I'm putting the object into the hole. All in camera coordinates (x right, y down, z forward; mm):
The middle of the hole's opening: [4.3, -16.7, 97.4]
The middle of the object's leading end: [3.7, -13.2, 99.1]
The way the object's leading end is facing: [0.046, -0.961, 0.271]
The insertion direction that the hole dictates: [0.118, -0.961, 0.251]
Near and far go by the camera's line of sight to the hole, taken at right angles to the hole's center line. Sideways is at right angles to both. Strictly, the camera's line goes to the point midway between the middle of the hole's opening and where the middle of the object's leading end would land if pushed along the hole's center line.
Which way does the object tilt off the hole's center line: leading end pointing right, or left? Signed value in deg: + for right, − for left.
-4
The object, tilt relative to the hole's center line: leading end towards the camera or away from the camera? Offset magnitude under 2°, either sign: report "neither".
neither
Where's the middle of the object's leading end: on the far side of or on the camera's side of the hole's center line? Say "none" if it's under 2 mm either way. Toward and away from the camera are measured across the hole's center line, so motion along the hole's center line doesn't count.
Far side
